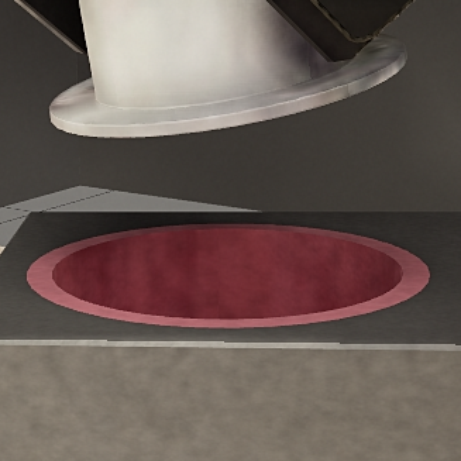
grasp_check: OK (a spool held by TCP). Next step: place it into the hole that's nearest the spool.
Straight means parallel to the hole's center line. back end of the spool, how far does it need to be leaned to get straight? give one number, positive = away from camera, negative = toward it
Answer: +3°
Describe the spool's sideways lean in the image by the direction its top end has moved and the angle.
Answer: Left, 9°
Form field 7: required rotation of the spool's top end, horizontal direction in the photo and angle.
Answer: Right, 9°
